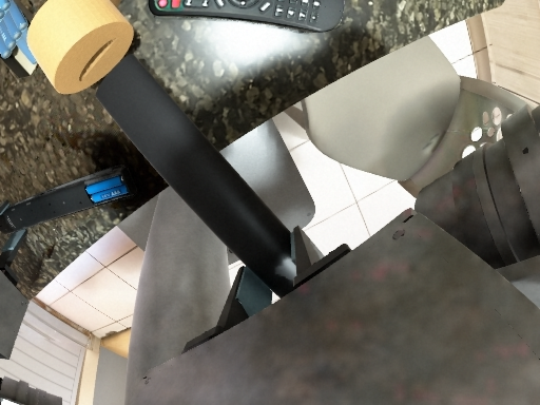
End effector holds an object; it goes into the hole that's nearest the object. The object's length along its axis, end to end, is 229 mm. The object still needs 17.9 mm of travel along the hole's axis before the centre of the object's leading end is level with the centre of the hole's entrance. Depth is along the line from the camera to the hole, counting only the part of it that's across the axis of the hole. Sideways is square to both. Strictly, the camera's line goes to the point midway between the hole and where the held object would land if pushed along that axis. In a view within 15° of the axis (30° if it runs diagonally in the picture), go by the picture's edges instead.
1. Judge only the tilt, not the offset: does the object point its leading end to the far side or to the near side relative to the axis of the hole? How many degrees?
far side, 5°
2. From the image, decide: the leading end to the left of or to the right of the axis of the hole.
right
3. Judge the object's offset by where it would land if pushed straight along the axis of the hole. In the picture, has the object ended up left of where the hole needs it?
No
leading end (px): (110, 75)
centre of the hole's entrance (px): (94, 59)
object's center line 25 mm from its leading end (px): (131, 101)
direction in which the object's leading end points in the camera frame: [-0.64, -0.73, -0.23]
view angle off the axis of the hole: 60°
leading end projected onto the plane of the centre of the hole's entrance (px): (96, 57)
